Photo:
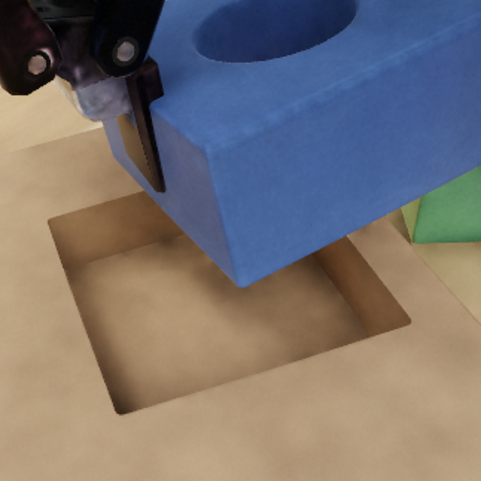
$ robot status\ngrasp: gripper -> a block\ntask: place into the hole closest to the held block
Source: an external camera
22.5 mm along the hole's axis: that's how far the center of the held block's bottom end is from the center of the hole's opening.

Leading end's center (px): (290, 153)
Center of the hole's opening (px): (210, 265)
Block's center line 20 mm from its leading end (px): (279, 87)
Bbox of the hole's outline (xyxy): [45, 151, 417, 418]
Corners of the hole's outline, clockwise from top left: (45, 218), (278, 151), (417, 323), (117, 418)
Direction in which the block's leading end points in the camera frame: [0.29, 0.74, 0.61]
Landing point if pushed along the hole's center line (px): (287, 217)
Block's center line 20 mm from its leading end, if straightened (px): (293, 88)

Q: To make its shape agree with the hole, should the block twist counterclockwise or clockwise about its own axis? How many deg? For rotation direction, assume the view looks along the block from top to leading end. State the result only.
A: Clockwise, 8°

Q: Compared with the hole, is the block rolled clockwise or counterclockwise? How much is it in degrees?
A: Counterclockwise, 8°

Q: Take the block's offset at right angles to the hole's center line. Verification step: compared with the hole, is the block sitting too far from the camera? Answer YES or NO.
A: YES

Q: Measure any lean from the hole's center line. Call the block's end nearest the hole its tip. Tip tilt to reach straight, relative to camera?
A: 3° away from the camera.

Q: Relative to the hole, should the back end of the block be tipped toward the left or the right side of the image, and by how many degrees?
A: Toward the right side, 9 degrees

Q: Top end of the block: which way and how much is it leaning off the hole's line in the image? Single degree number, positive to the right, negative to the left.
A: -9°
